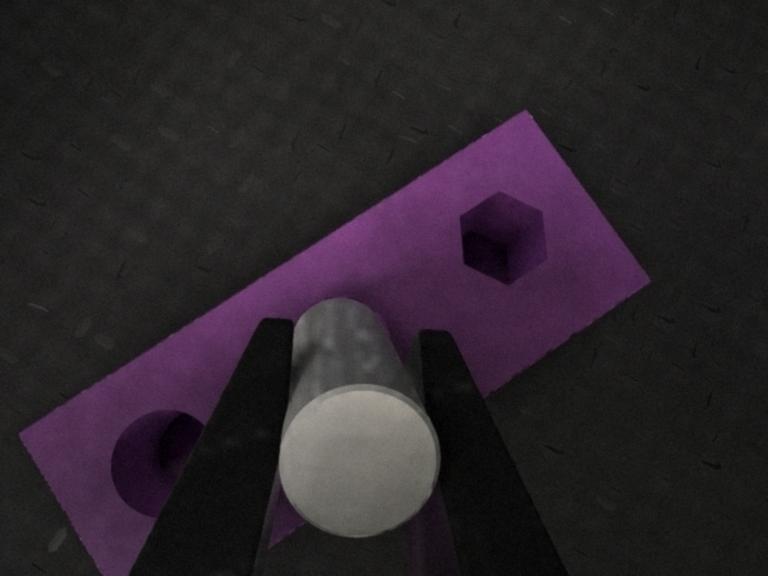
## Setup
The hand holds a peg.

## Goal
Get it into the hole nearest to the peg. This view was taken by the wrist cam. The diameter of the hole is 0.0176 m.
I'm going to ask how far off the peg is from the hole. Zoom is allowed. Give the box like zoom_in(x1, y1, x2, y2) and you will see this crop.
zoom_in(140, 126, 590, 576)
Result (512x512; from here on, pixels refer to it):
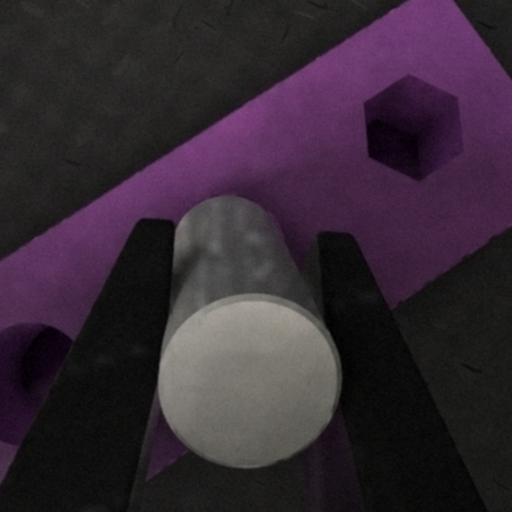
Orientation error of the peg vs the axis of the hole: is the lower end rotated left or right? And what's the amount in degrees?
3° left
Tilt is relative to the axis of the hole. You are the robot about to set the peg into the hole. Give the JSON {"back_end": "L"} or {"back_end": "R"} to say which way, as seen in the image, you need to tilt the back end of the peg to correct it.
{"back_end": "L"}
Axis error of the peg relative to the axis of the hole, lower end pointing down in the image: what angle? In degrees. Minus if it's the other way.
-18
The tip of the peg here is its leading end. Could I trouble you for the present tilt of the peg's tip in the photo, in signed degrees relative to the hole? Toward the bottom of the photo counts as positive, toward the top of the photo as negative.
-18°
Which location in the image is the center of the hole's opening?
[228, 250]
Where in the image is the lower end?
[226, 248]
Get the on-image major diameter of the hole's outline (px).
116
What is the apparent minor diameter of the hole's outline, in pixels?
114
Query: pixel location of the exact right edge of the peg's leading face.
[281, 248]
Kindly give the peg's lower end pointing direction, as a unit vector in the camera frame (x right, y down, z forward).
[-0.11, -0.16, 0.98]
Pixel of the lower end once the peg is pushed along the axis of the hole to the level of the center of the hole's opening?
[227, 251]
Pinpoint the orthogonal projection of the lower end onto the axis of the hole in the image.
[227, 247]
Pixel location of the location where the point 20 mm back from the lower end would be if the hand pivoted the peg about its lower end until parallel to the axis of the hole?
[224, 235]
